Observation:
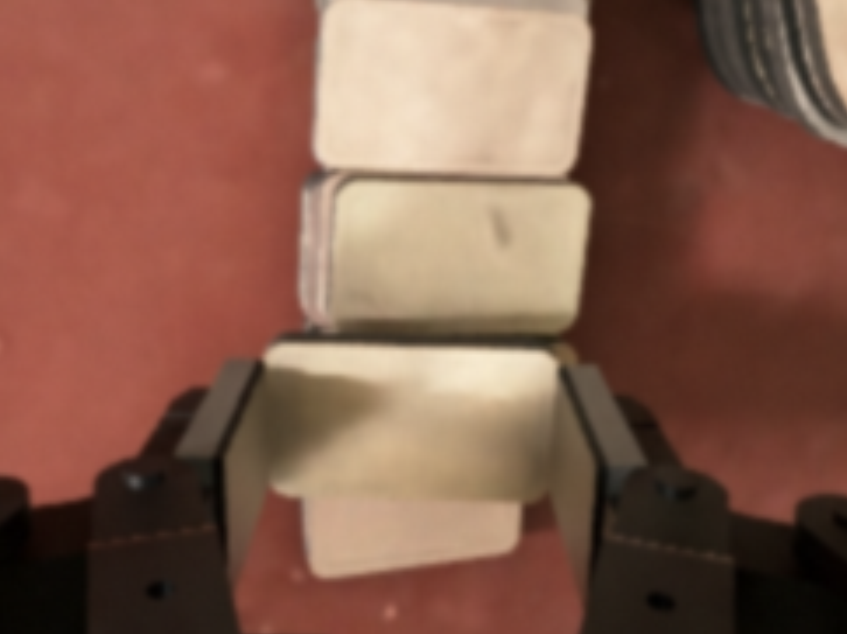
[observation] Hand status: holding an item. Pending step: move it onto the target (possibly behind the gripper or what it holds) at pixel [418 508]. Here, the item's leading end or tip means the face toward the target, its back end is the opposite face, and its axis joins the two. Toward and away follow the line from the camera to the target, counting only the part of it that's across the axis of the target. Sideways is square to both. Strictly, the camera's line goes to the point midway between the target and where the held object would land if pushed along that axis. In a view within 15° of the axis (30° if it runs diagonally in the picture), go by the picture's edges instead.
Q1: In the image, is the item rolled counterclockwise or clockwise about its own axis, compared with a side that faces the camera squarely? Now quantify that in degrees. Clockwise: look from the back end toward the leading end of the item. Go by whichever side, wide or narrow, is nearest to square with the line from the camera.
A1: clockwise, 1°
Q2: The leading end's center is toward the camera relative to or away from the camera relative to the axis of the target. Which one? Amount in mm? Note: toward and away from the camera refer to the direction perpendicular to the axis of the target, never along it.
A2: toward, 41.7 mm
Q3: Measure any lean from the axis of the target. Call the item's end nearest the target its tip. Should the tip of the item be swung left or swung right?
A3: It should be swung left.
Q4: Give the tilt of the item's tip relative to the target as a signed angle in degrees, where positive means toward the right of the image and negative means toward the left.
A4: +16°
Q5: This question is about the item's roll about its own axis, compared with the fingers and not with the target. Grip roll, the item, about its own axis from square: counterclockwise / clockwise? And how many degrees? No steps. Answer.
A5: clockwise, 1°
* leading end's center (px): (409, 410)
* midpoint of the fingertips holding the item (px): (409, 427)
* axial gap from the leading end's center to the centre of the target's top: 34.3 mm
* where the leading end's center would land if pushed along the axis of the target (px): (366, 337)
